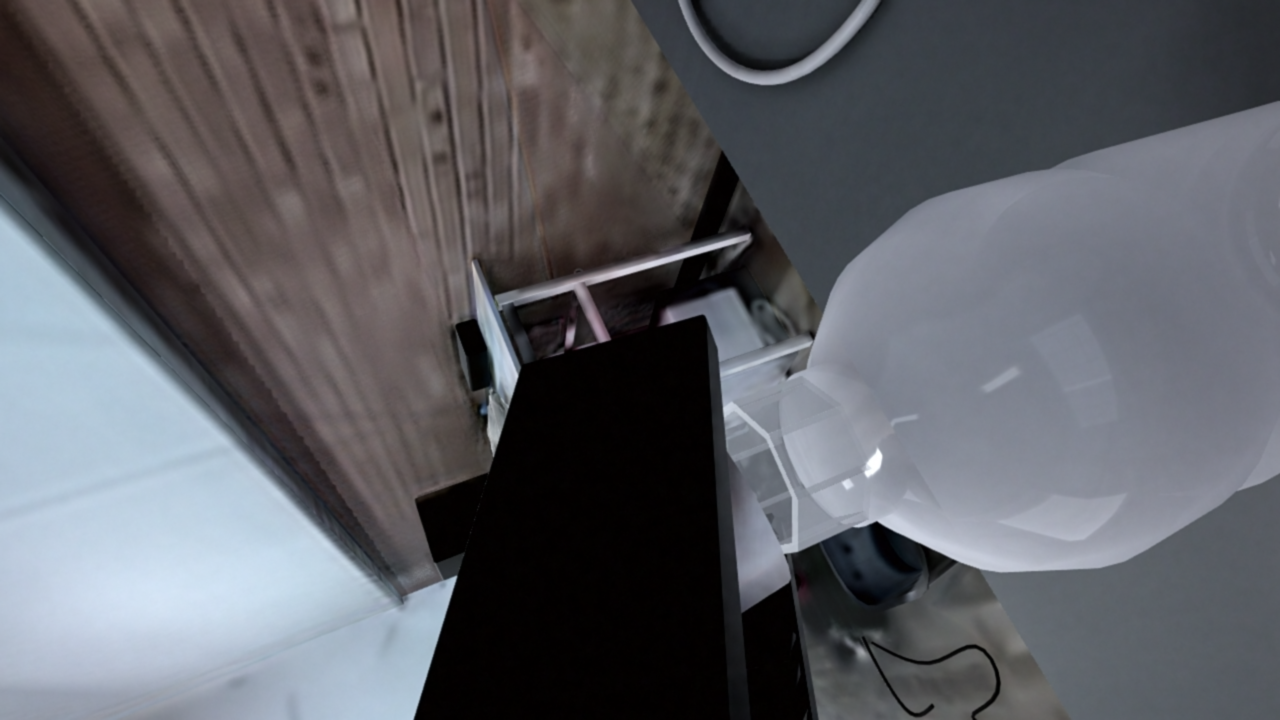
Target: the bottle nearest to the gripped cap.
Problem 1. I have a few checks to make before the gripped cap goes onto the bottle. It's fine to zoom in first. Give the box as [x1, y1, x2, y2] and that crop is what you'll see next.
[610, 340, 930, 660]
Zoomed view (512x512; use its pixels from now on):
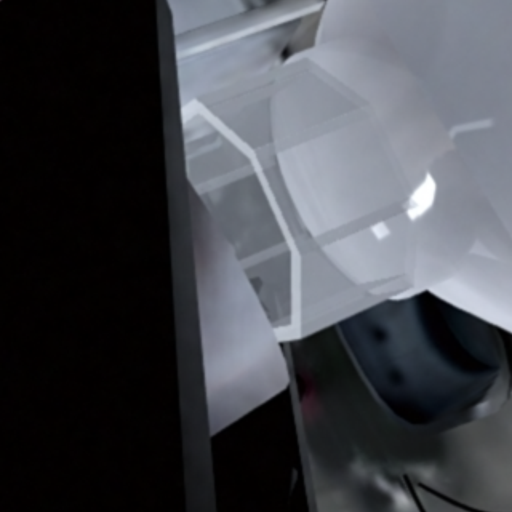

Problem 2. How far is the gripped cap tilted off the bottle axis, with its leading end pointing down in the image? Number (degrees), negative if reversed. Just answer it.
-8.2

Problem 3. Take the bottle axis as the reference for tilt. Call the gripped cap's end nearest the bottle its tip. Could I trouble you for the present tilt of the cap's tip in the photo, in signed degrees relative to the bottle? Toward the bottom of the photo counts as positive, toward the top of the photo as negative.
-8.2°

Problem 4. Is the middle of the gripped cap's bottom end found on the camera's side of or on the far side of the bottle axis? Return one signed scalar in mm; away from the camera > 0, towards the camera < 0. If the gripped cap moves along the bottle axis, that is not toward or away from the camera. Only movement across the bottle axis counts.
-4.2

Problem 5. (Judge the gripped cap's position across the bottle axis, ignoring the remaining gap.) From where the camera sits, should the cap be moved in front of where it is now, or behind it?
behind

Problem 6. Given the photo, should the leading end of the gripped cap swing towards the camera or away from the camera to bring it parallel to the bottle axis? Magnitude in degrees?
away, 13.1 degrees

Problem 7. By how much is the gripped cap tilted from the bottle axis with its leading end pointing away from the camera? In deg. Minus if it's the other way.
-13.1
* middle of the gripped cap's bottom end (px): [192, 236]
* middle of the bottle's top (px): [226, 223]
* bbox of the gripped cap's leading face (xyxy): [107, 92, 289, 388]
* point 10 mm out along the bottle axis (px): [138, 259]
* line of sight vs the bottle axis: 66.9 degrees
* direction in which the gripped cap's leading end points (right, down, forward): [0.87, -0.48, 0.12]
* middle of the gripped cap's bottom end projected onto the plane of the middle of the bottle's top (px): [242, 216]
